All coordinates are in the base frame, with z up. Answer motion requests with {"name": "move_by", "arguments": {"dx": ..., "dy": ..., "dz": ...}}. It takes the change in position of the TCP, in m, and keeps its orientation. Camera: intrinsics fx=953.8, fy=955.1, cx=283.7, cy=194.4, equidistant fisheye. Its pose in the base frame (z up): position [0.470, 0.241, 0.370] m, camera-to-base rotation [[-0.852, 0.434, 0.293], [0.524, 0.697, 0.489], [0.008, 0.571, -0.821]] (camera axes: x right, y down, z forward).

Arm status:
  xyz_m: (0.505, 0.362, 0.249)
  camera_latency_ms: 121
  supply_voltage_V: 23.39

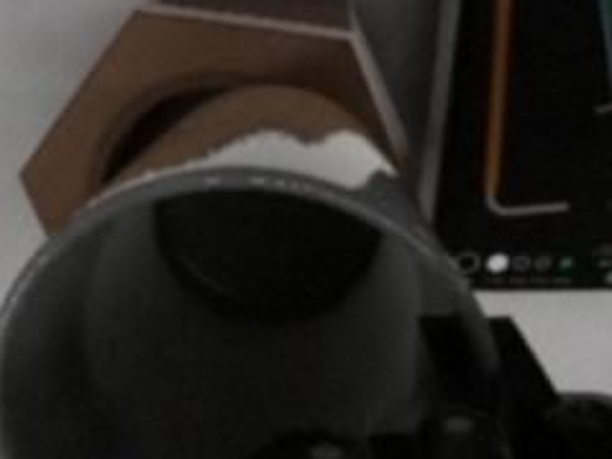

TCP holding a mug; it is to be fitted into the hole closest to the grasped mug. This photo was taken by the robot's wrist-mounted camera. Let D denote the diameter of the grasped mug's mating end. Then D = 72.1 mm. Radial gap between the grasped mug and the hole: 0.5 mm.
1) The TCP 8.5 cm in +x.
{"name": "move_by", "arguments": {"dx": 0.085, "dy": 0.000, "dz": 0.000}}
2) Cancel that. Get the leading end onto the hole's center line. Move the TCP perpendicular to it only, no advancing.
{"name": "move_by", "arguments": {"dx": 0.017, "dy": -0.005, "dz": 0.000}}
